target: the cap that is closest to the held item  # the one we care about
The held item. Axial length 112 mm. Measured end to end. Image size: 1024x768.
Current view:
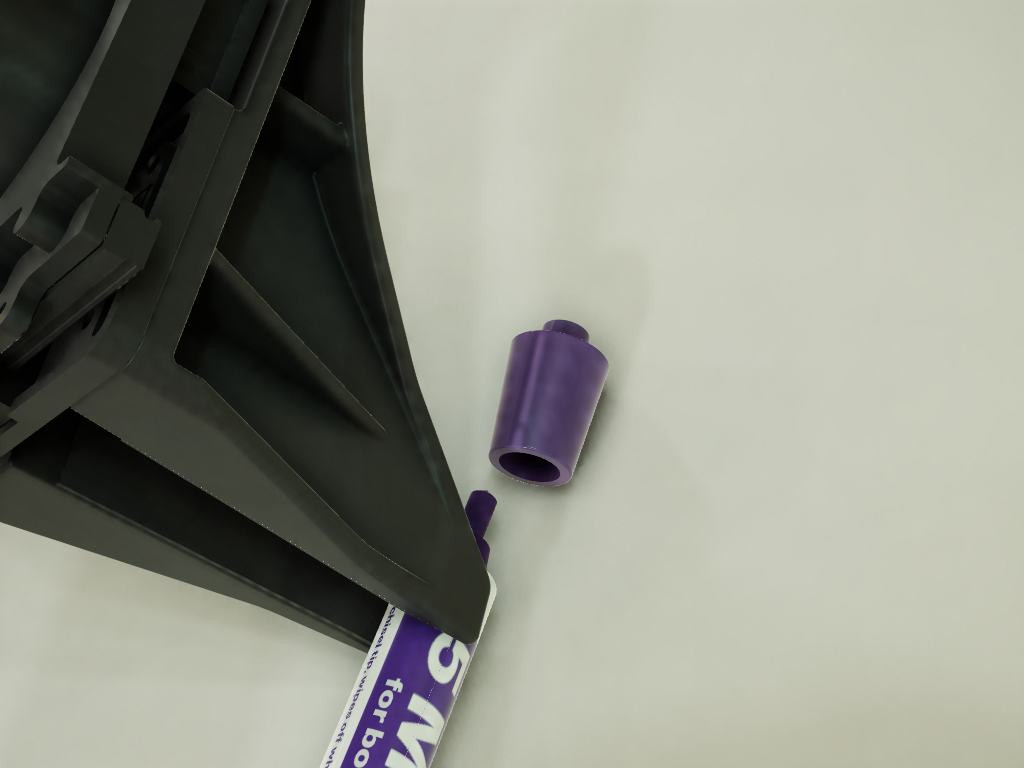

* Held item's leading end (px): [487, 490]
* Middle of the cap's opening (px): [529, 467]
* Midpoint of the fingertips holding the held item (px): [448, 626]
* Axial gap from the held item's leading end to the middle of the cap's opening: 4.5 mm
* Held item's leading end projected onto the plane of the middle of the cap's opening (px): [493, 468]
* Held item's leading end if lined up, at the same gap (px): [523, 489]
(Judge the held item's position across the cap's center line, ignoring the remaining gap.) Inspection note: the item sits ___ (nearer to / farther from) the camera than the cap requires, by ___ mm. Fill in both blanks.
Farther from, 4.7 mm
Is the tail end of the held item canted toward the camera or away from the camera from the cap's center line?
Toward
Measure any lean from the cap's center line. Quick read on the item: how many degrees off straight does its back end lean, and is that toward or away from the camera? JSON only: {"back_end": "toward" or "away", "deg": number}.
{"back_end": "toward", "deg": 11}
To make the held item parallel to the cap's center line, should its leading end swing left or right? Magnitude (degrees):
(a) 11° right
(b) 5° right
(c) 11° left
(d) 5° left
d
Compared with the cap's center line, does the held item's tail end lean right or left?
Left
